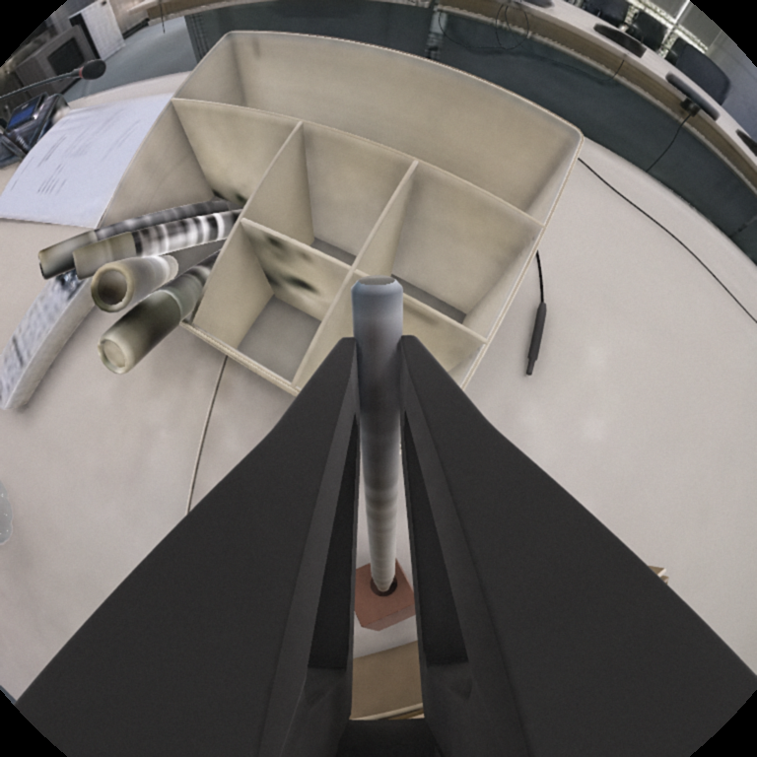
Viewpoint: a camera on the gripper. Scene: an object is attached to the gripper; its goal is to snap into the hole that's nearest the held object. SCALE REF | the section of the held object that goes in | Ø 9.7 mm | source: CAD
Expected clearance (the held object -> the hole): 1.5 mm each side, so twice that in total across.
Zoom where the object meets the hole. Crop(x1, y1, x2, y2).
crop(340, 530, 440, 630)
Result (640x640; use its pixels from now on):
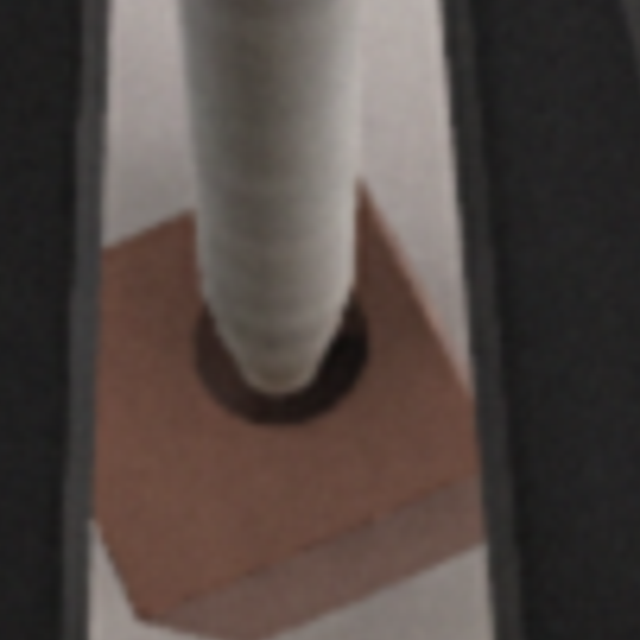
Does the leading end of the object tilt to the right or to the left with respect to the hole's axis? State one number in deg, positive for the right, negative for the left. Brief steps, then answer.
Leading end at (278,363)
50 mm back along its center line: (272,21)
If it were straight, that would be at (97,195)
The difference has a component of 164.9 px to the right
At about 18.9 px/mm, that's 164.9 / 18.9 = 8.7 mm
Its back end leans asin(8.7 / 50) = 10° that way, so its leading end points to the left
So: -10
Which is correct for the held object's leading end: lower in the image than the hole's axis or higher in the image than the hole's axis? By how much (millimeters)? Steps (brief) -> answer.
Leading end at (278,363), hole at (280,343)
Gap along the axis ≈ 1.5 mm
Pushed straight in, it lands at (282,367)
Its miss has a component of 24.2 px toward the bottom of the picture
Scale that way ≈ 12.92 px/mm
Offset = 24.2 / 12.92 = 1.9 mm
So: lower, 1.9 mm
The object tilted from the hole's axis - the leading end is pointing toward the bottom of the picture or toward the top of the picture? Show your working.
Leading end at (278,363)
50 mm back along its center line: (272,21)
If it were straight, that would be at (97,195)
The difference has a component of 175.8 px toward the top of the picture
At about 17.73 px/mm, that's 175.8 / 17.73 = 9.9 mm
Its back end leans asin(9.9 / 50) = 11° that way, so its leading end points toward the bottom of the picture
So: down
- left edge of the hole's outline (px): (191,346)
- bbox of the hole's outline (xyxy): [193, 260, 369, 426]
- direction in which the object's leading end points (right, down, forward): [0.02, 0.84, 0.54]
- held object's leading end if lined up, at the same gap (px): (276,339)
